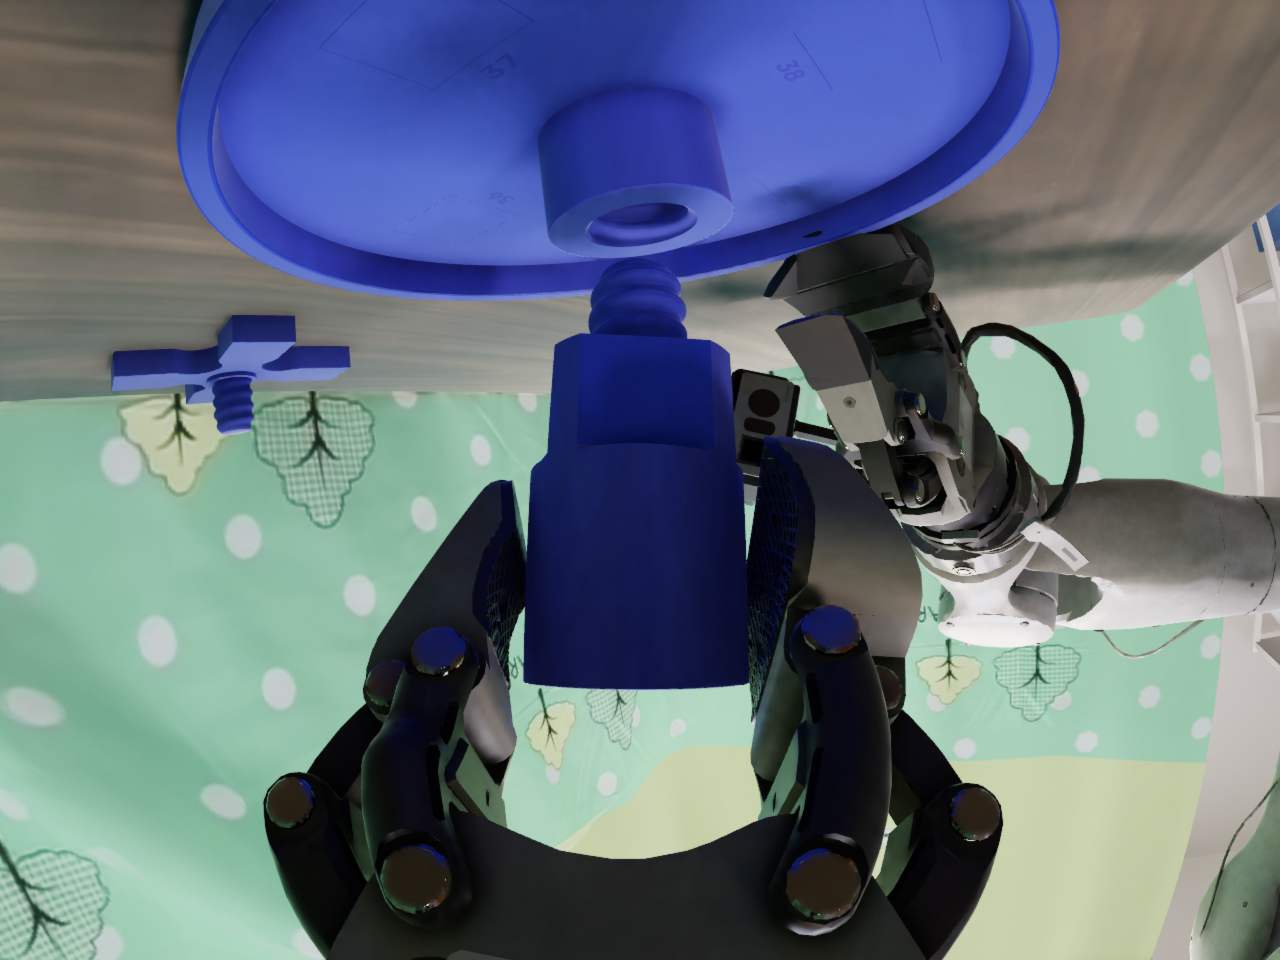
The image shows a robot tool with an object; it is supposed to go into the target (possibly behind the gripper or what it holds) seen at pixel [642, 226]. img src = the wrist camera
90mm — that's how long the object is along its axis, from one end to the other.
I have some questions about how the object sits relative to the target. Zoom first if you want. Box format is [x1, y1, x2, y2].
[430, 190, 900, 660]
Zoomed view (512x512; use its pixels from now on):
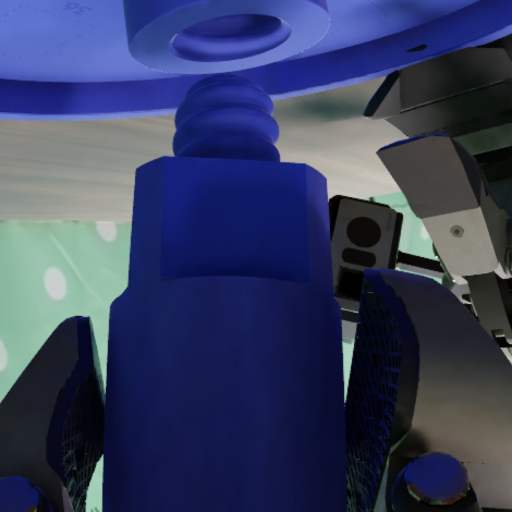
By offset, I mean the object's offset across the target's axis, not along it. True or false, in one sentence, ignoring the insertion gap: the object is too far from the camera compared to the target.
True, it is too far from the camera.
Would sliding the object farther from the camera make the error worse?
Yes
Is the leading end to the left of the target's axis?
yes
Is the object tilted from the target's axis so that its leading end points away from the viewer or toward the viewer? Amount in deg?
18° away
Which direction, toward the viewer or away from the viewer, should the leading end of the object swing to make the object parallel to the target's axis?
toward
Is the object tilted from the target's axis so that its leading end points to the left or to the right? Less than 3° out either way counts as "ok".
right
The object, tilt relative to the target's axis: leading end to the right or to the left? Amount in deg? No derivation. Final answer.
7° right
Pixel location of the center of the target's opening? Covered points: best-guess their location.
(231, 40)
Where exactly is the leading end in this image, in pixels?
(226, 95)
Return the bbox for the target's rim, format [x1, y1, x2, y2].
[171, 15, 290, 61]
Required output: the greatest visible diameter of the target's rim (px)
120
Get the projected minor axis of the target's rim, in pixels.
43
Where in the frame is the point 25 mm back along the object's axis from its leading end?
(225, 198)
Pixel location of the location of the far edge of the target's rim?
(233, 60)
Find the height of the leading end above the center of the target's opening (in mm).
11
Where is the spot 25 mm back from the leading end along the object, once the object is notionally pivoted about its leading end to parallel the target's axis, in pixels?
(243, 208)
